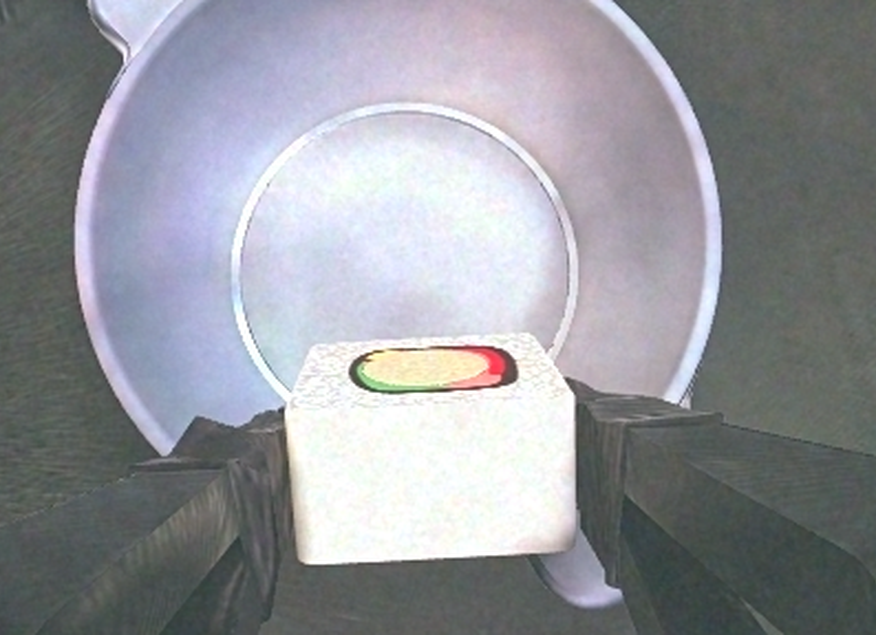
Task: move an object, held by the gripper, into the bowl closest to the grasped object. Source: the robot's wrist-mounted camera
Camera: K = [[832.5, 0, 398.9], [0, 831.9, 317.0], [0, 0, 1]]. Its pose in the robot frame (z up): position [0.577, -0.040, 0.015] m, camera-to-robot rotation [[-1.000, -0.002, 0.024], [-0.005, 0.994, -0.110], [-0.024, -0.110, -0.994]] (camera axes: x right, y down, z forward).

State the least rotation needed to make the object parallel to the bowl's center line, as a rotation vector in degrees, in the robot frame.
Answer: [19, 2, 0]
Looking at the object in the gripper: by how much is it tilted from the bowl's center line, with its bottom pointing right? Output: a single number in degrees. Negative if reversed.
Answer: -1
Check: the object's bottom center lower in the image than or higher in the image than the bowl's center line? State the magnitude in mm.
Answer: lower, 32 mm
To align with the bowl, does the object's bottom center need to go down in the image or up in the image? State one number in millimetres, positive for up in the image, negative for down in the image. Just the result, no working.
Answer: +32
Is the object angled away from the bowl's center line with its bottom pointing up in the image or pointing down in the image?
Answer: up
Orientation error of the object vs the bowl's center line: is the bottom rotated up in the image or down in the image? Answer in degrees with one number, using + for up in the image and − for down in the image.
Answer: +19
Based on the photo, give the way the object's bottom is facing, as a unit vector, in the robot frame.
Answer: [0.03, -0.32, -0.95]
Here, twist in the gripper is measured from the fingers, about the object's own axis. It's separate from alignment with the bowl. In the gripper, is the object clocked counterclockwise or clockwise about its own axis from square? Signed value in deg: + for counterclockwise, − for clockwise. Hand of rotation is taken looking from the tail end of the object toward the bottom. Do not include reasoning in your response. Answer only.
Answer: -1
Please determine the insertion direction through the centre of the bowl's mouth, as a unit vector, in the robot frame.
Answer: [0.00, 0.00, -1.00]
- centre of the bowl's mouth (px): (396, 224)
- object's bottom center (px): (424, 397)
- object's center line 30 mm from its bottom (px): (431, 464)
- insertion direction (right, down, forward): [0.02, 0.11, 0.99]
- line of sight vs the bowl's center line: 13°
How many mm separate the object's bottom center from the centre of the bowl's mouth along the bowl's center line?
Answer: Hard to tell when looking along the axis: probably 3 to 19 mm. A look from the side would settle it.
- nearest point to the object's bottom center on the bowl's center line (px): (395, 216)
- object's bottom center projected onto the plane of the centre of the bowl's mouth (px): (424, 397)
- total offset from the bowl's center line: 32 mm
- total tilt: 19°
